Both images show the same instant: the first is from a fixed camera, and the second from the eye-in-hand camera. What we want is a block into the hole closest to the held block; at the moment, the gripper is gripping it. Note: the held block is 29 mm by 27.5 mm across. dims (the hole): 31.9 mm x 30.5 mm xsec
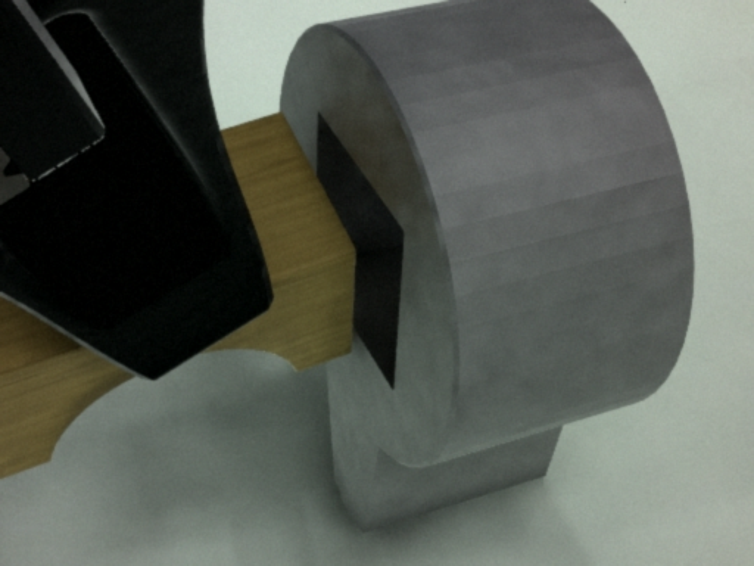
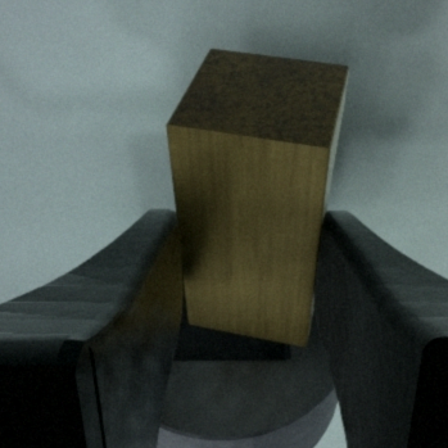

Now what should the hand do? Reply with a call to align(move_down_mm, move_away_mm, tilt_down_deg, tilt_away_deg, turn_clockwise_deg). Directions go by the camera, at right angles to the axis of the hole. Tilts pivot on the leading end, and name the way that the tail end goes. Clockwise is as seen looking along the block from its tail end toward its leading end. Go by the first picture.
align(3.7, -8.1, -5, -4, -14)
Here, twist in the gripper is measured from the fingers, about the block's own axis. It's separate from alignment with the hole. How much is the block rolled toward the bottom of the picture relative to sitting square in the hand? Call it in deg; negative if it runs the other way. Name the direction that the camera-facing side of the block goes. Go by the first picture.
+14
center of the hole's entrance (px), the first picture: [355, 250]
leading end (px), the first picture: [317, 234]
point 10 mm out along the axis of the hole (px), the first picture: [293, 265]
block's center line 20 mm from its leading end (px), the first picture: [195, 274]
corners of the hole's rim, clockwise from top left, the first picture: [317, 109], [404, 231], [393, 392], [315, 265]
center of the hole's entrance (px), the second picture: [225, 305]
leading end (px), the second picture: [259, 291]
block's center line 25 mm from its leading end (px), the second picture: [260, 220]
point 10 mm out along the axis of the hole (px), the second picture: [224, 283]
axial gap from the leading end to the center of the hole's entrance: 3 mm
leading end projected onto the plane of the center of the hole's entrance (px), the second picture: [258, 296]
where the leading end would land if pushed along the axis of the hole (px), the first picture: [333, 230]
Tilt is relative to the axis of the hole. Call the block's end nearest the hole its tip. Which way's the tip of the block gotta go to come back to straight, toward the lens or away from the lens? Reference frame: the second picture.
Away
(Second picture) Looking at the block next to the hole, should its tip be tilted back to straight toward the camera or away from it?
Its tip should be tilted back away from the camera.
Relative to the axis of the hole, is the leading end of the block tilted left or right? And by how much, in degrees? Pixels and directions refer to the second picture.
0 deg
